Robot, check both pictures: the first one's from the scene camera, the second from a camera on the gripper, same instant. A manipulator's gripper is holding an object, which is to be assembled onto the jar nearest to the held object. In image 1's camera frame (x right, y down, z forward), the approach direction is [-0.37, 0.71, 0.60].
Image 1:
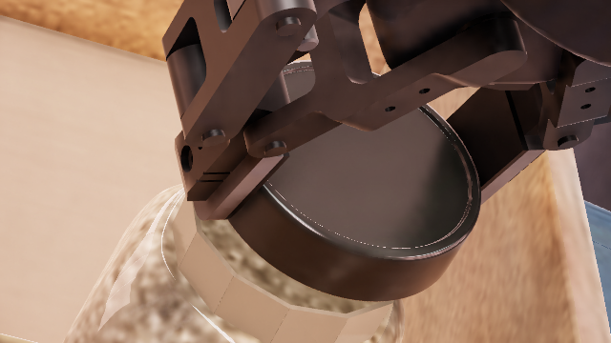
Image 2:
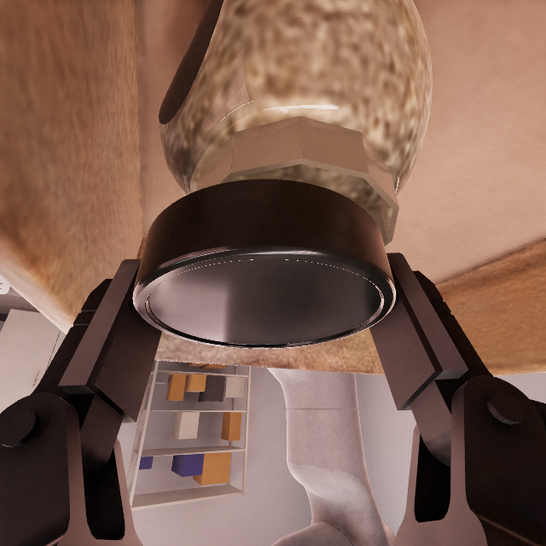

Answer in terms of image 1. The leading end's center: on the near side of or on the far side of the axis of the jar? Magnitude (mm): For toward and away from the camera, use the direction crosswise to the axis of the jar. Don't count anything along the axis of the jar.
8 mm to the far side
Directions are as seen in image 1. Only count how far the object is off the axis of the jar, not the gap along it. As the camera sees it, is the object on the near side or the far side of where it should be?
the far side
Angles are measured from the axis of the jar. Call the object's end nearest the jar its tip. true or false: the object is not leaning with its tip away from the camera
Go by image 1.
false
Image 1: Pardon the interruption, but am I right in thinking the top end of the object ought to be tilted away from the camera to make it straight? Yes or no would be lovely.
Yes
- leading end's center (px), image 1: [334, 199]
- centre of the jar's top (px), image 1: [301, 228]
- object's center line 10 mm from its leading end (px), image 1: [349, 172]
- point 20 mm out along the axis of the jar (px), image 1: [332, 170]
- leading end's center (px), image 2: [265, 265]
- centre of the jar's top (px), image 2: [292, 239]
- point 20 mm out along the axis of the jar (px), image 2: [294, 303]
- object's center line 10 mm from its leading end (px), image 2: [266, 296]
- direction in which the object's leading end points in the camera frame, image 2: [-0.02, -0.87, 0.49]
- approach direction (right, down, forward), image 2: [0.01, -0.90, 0.44]
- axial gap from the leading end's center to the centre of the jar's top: 7 mm
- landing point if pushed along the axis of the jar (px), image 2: [266, 245]
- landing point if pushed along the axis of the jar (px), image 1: [323, 218]
